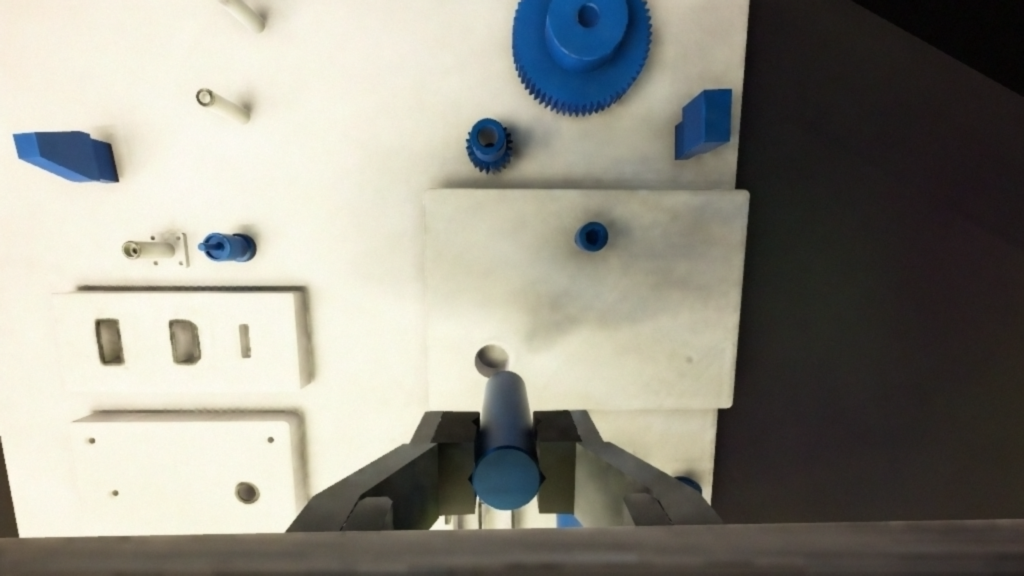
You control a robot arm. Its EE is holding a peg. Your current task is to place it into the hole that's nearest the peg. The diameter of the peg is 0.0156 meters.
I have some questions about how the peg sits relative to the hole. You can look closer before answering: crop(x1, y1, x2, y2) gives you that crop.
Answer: crop(410, 310, 590, 490)
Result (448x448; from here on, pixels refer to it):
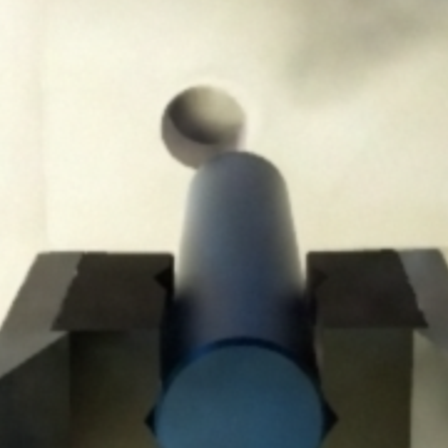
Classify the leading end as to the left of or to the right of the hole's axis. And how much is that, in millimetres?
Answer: 6.7 mm right
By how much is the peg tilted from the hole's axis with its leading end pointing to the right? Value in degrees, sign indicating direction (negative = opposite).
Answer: -1
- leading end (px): (237, 199)
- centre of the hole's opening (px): (204, 128)
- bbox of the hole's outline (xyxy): [161, 85, 247, 169]
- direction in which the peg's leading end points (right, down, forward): [-0.03, -0.09, 1.00]
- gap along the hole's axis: 32.9 mm
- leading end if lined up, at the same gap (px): (193, 201)
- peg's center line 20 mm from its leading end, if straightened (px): (236, 267)
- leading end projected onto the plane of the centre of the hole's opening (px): (239, 126)
